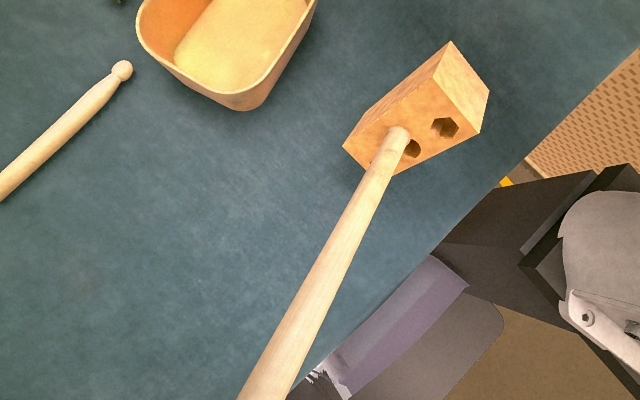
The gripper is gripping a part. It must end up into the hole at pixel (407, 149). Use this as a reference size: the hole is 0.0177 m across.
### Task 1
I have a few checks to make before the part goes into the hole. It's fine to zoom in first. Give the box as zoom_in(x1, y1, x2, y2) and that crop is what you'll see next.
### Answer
zoom_in(330, 70, 460, 200)
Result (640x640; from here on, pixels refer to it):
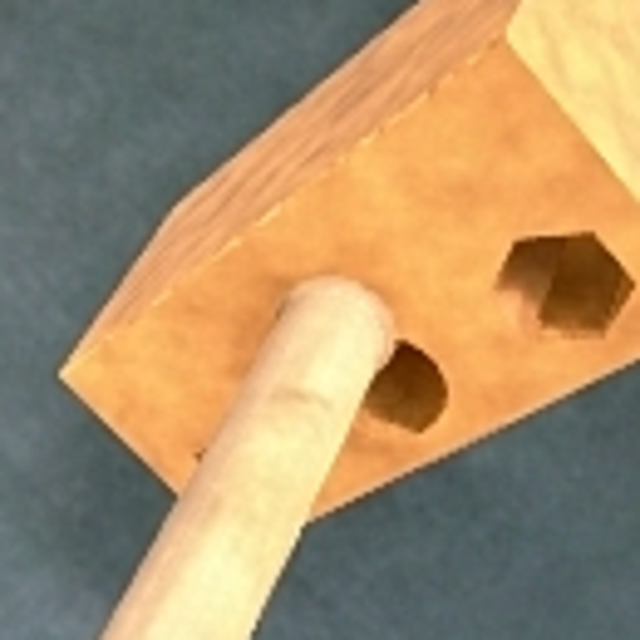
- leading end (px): (333, 330)
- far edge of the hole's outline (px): (361, 432)
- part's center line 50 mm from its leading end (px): (208, 570)
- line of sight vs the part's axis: 38 degrees
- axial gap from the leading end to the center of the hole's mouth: 2 mm
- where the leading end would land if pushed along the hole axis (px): (337, 323)
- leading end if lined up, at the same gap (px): (380, 396)

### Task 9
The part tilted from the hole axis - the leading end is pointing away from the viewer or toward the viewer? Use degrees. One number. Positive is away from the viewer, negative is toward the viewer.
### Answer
0

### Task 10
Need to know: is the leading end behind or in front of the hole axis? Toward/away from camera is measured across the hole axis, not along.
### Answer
in front
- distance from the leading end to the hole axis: 12 mm
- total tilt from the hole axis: 0 degrees
